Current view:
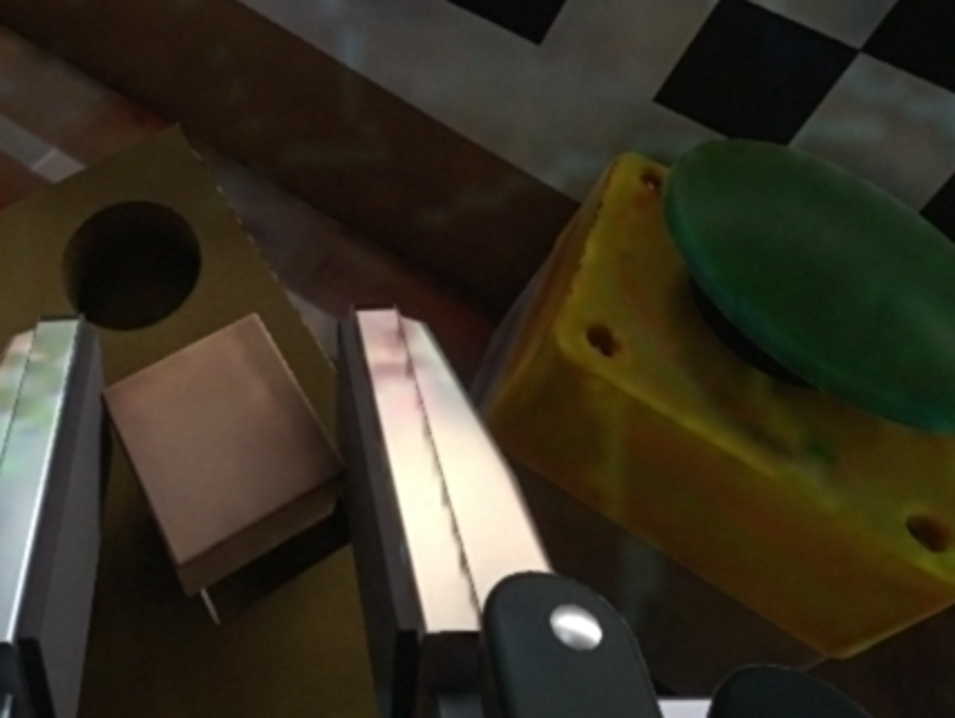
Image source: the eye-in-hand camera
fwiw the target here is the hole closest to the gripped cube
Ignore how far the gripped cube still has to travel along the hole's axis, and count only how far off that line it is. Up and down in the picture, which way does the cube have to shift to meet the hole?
Down

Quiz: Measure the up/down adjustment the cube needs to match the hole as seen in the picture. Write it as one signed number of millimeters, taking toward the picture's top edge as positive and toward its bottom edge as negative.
-1 mm

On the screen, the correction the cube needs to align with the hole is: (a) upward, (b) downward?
(b) downward

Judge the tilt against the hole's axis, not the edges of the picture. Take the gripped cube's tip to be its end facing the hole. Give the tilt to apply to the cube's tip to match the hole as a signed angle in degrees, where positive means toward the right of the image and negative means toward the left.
+4°

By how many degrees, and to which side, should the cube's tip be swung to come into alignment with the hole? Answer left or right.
4 degrees, right

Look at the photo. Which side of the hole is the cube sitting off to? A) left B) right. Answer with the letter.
A

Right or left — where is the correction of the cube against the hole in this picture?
Right

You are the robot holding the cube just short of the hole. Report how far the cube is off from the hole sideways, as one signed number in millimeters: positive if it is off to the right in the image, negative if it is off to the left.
-3 mm

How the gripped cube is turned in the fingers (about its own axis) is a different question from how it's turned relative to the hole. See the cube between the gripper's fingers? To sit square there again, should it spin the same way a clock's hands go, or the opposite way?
It should spin the same way as a clock's hands, by 26°.
